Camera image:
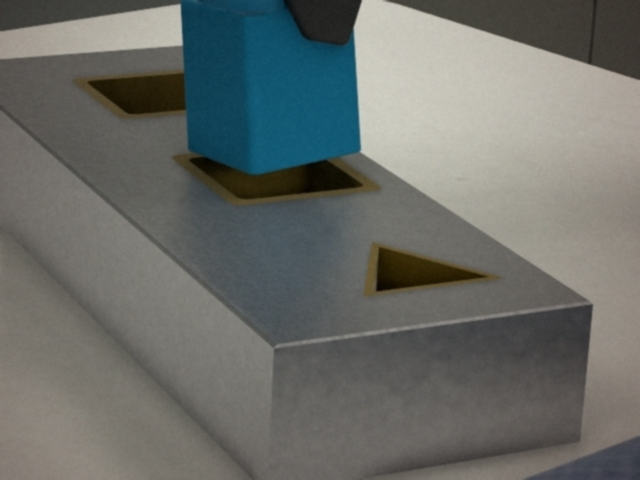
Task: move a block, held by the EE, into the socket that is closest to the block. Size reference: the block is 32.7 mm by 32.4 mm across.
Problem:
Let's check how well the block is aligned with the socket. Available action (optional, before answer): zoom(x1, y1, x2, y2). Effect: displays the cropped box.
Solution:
zoom(100, 0, 410, 310)
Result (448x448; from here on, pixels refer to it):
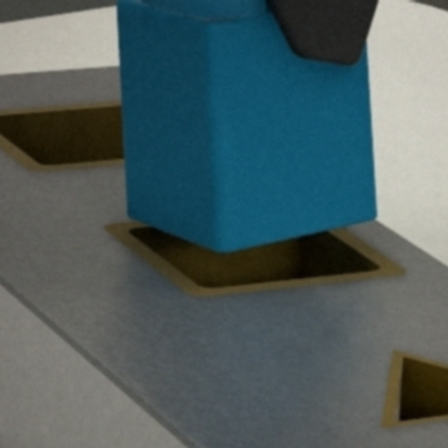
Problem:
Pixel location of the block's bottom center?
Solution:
[251, 217]
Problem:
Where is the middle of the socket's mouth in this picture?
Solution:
[253, 249]
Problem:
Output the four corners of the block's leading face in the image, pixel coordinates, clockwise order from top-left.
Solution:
[122, 216], [279, 183], [382, 218], [221, 254]
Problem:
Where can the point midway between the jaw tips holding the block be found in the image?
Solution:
[279, 43]
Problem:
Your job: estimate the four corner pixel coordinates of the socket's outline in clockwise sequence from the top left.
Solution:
[124, 229], [299, 211], [384, 269], [203, 289]
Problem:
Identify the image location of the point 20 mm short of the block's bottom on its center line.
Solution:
[245, 104]
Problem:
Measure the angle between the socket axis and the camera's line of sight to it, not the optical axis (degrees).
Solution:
72
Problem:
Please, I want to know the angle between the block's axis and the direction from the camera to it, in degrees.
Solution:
75
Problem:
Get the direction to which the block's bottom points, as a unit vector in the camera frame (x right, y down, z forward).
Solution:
[0.05, 0.95, 0.30]
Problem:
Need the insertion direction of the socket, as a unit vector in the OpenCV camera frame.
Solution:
[-0.05, 0.94, 0.34]
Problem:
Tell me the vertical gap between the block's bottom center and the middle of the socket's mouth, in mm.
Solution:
5.7
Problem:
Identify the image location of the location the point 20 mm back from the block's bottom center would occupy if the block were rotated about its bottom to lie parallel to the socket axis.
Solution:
[256, 105]
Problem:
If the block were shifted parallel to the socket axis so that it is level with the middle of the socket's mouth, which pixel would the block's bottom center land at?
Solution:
[250, 249]
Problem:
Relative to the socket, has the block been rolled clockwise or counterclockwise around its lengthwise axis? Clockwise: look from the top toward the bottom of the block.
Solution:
counterclockwise
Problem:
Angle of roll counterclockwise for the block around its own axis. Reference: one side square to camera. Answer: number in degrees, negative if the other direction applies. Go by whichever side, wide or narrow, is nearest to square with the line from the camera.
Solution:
31
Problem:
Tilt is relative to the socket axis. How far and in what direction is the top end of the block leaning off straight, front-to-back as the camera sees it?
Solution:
2° away from the camera
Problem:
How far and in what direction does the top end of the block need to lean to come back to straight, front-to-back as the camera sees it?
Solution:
2° toward the camera
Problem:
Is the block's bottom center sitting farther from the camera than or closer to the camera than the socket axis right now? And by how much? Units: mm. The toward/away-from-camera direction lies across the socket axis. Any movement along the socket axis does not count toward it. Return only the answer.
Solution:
0.0 mm
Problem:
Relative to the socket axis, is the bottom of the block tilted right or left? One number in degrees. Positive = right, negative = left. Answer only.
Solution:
5
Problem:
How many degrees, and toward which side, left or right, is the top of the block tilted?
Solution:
5 degrees, left
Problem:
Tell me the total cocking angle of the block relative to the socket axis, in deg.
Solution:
6
